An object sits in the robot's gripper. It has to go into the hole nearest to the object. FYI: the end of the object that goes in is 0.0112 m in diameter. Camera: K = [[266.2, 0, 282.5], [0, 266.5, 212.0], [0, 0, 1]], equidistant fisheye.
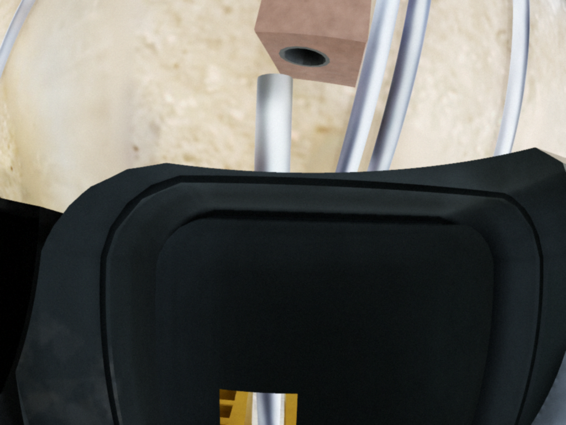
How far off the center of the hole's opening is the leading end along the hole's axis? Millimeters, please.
8 mm
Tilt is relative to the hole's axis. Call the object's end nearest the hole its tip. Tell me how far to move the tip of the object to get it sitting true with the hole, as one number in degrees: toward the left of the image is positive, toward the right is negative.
-8°
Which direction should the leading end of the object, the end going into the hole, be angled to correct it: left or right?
right
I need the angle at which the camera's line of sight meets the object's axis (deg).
73 degrees
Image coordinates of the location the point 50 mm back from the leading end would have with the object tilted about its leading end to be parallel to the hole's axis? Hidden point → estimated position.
(249, 231)
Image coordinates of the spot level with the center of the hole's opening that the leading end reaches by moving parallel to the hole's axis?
(279, 55)
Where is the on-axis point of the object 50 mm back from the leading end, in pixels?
(270, 232)
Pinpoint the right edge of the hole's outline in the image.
(325, 61)
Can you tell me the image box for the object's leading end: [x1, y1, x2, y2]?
[257, 73, 293, 83]
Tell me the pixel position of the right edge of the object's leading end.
(293, 79)
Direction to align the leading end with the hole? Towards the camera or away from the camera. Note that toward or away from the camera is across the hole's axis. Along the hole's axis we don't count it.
Towards
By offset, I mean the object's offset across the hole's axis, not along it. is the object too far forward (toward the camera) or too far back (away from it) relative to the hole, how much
too far back, 2 mm
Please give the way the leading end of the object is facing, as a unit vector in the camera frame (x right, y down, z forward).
[0.03, -0.98, -0.20]
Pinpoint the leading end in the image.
(275, 78)
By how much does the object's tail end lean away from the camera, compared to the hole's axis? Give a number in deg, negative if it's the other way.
0
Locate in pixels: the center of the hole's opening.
(304, 57)
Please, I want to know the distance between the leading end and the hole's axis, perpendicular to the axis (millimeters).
8 mm
